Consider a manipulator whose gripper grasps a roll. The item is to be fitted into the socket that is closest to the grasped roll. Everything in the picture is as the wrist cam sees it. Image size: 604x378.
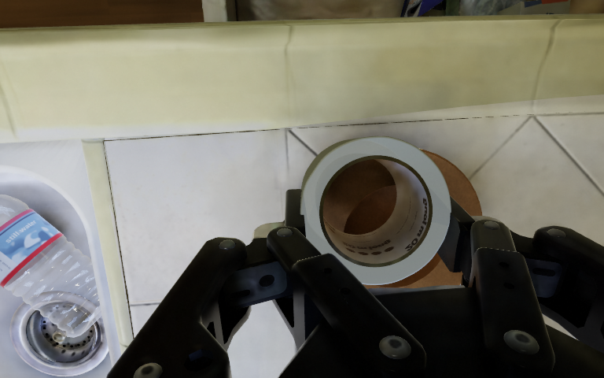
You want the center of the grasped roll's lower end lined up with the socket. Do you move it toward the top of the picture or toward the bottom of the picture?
Down

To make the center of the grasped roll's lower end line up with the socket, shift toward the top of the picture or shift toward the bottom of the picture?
Down

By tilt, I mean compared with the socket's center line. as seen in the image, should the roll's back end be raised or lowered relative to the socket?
it should be lowered.

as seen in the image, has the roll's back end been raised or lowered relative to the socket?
it's been raised.

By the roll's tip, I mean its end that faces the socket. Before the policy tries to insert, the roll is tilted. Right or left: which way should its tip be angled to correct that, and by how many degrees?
Left, 4.5 degrees

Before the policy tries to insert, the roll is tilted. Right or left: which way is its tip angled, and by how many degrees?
Right, 4.5 degrees
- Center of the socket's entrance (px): (396, 237)
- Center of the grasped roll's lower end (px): (357, 195)
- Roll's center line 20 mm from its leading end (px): (363, 201)
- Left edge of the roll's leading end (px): (300, 196)
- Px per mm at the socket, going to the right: 1.8
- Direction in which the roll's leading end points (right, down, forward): [0.00, -0.11, 0.99]
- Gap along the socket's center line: 6 mm
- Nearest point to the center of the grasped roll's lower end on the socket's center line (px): (399, 241)
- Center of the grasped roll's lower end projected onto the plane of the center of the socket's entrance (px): (354, 193)
